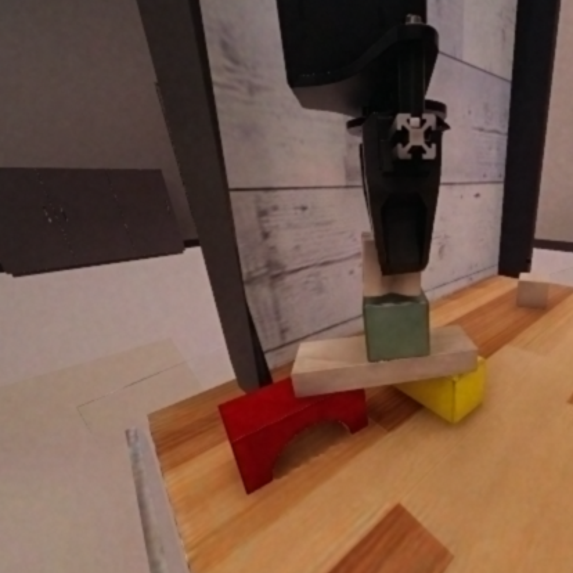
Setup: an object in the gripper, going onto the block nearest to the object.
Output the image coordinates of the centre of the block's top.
(393, 292)
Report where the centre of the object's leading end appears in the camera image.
(389, 288)
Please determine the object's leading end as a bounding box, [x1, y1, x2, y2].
[362, 280, 420, 297]
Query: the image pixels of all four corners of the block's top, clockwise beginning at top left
(363, 285), (419, 281), (429, 300), (361, 306)
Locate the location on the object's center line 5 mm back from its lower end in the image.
(389, 277)
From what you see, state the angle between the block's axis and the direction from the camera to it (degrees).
71 deg
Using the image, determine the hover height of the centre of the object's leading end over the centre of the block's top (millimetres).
3.2 mm
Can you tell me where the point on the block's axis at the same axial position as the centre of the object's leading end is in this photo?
(393, 286)
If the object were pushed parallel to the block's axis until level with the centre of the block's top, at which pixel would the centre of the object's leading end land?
(390, 294)
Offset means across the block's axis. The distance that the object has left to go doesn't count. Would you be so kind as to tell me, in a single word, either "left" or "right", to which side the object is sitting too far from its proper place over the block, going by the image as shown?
left
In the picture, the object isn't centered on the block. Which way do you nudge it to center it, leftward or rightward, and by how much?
Rightward, 1.8 mm
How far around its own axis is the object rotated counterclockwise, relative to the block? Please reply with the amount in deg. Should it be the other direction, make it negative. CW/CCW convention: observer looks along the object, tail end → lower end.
2
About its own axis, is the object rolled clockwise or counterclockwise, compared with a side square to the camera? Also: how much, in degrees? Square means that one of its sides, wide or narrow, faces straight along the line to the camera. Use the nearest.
Counterclockwise, 6 deg
